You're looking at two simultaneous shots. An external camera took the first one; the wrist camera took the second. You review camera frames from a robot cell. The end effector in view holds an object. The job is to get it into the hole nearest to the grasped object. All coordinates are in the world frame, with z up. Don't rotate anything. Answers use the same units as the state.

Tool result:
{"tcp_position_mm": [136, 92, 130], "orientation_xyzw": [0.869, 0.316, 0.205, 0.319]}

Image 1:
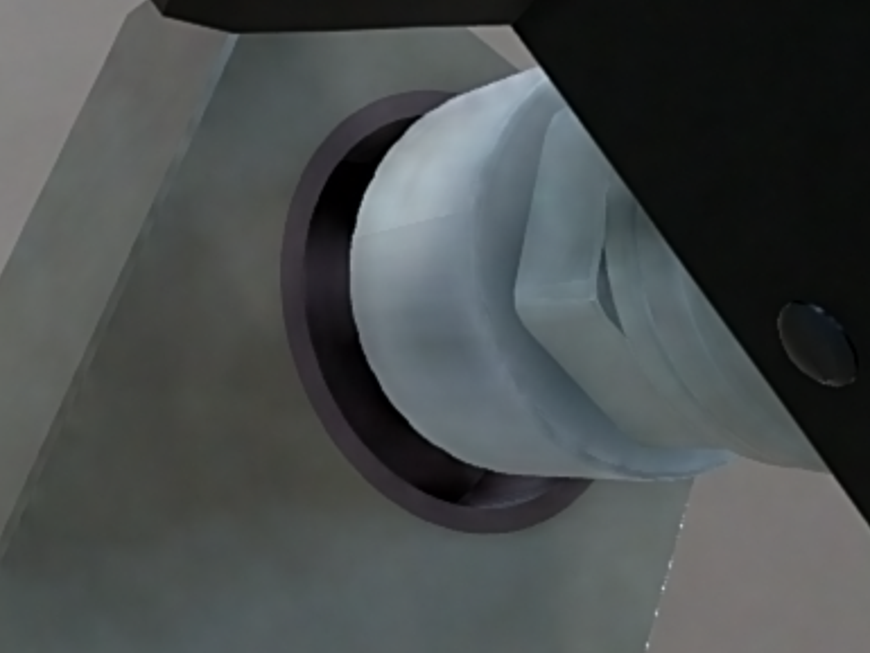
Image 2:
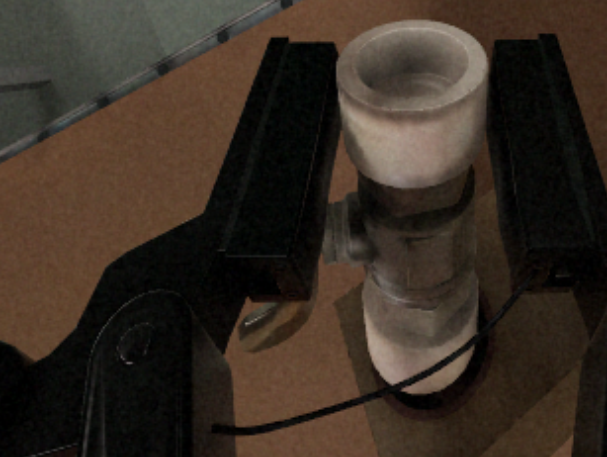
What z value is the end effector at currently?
130
